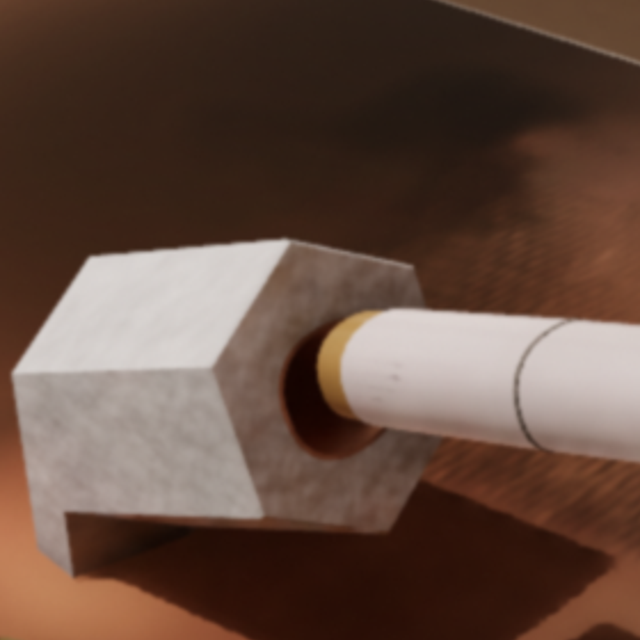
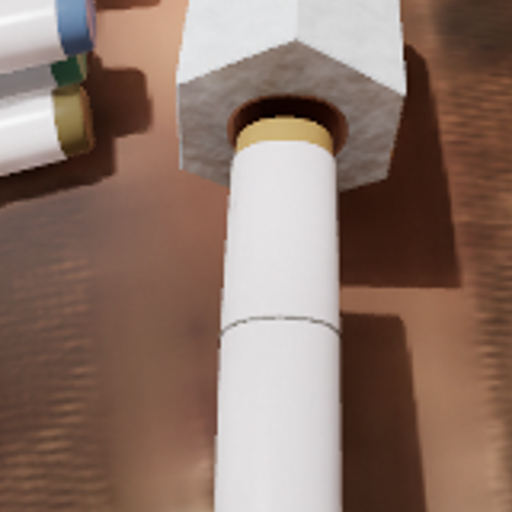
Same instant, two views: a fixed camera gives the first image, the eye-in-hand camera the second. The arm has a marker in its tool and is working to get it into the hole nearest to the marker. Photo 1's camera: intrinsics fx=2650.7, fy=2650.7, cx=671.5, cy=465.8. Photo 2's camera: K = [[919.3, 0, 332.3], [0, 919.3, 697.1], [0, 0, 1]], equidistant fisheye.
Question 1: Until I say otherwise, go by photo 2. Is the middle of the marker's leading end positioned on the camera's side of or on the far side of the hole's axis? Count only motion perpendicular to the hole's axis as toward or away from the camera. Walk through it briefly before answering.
Photo 2: leading end at (284, 140), hole at (287, 131)
Photo 1: leading end at (358, 363), hole at (340, 389)
Let g be the gap along the axis, d the offset away from photo 2's camera, and s the offset to the right in photo 2
s ≈ -0.4 mm
In photo 2 it looks 1.5 mm out along the axis: 0.69 g + 0.73 d = 1.5
In photo 1 it looks -3.1 mm across the axis (down is positive): 0.92 d - 0.39 s = -3.1
Solving: g = 5.9 mm, d = -3.5 mm
Final answer: Camera's side

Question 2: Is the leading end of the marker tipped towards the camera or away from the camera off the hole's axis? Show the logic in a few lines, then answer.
Leading end at (284, 140)
50 mm back along its center line: (278, 434)
If it were straight, that would be at (276, 417)
The difference has a component of 18.6 px away from the camera
At about 3.66 px/mm, that's 18.6 / 3.66 = 5.1 mm
Its tail end leans asin(5.1 / 50) = 6° that way, so its leading end points towards the camera
Final answer: Towards
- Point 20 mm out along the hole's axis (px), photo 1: (443, 386)
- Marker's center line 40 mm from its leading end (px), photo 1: (590, 388)
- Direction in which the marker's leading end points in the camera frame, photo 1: [-0.74, -0.10, 0.67]
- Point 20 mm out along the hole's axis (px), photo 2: (284, 221)
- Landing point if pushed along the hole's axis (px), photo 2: (285, 116)
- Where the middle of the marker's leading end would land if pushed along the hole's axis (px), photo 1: (329, 364)
